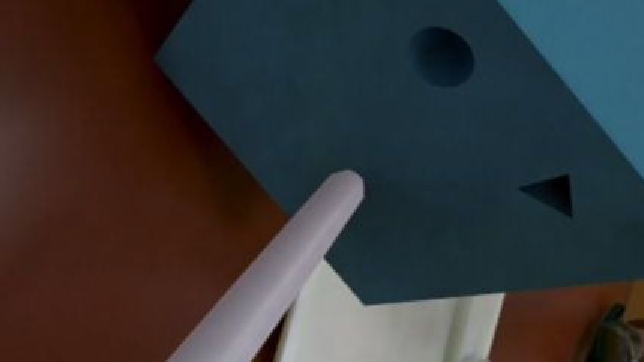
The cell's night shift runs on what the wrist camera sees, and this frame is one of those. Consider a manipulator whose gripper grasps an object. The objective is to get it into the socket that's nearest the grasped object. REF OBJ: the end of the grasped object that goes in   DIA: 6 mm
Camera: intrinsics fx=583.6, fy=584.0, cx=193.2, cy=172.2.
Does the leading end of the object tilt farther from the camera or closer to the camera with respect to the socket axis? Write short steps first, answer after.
Leading end at [353, 178]
20 mm back along its center line: [249, 311]
If it were straight, that would be at [244, 299]
The difference has a component of 6.5 px farther from the camera
At about 3.62 px/mm, that's 6.5 / 3.62 = 1.8 mm
Its rear end leans asin(1.8 / 20) = 5° that way, so its leading end points closer to the camera
Answer: Closer

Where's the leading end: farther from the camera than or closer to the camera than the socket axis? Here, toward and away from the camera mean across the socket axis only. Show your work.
Leading end at [353, 178], socket at [439, 58]
Gap along the axis ≈ 21.6 mm
Pushed straight in, it lands at [442, 79]
Its miss has a component of 15.5 px farther from the camera
Scale that way ≈ 6.32 px/mm
Offset = 15.5 / 6.32 = 2.5 mm
Answer: Farther

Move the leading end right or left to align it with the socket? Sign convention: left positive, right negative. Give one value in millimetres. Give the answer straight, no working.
2.1

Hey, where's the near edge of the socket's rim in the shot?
[460, 35]

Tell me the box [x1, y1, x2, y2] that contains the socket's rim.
[407, 26, 475, 87]

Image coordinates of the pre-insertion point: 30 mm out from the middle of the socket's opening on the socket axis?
[304, 203]

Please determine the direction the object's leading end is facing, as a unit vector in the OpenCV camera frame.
[0.63, -0.67, 0.38]

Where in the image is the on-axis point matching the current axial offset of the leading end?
[348, 156]
